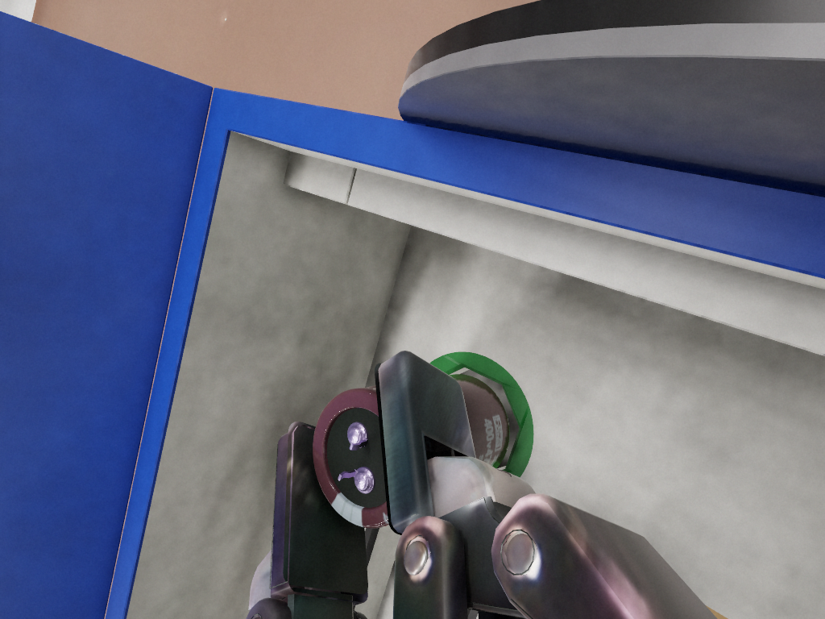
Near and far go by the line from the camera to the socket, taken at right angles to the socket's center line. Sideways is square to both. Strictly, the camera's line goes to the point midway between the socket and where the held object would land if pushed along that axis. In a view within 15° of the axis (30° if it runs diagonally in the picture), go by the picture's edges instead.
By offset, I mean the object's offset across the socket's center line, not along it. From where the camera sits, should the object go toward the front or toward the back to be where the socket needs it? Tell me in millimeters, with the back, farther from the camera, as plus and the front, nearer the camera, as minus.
+3 mm

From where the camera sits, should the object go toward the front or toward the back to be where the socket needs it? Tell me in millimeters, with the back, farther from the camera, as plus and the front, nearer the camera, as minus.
+3 mm

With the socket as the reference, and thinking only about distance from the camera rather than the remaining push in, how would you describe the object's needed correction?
Further from the camera
